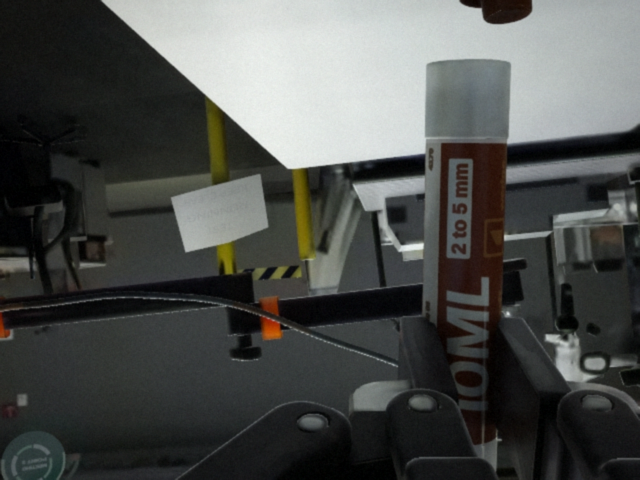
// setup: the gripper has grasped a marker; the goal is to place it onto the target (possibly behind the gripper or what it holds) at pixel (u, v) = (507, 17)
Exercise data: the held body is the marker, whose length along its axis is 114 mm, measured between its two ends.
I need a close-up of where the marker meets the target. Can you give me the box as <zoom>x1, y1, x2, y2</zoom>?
<zoom>330, 0, 620, 290</zoom>
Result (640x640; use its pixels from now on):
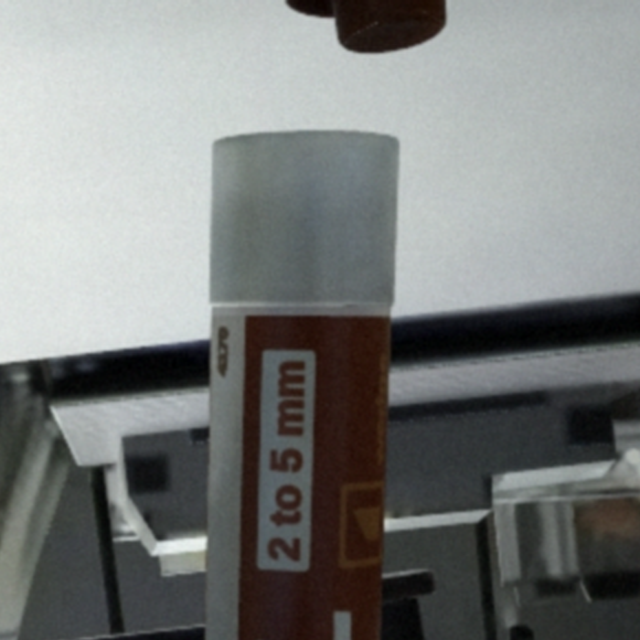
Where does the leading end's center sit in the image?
(305, 140)
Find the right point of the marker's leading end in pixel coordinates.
(399, 138)
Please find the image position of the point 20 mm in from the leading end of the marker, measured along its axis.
(299, 348)
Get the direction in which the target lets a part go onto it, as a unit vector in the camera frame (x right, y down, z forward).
[-0.10, -0.99, 0.05]
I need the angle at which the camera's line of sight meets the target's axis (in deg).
72
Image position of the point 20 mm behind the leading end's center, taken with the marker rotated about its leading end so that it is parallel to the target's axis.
(327, 344)
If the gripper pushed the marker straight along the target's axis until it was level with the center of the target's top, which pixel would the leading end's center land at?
(296, 65)
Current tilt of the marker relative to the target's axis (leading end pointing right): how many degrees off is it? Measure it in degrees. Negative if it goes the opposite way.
8
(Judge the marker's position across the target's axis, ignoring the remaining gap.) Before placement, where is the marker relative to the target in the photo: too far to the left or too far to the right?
It's too far to the left.
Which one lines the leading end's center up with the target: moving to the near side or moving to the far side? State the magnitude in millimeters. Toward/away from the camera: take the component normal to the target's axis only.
3.4 mm to the near side
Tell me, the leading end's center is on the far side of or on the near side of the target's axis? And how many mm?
3.4 mm to the far side
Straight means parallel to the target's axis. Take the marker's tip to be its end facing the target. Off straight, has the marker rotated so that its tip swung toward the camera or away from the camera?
Toward the camera
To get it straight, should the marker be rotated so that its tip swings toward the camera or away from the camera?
Away from the camera
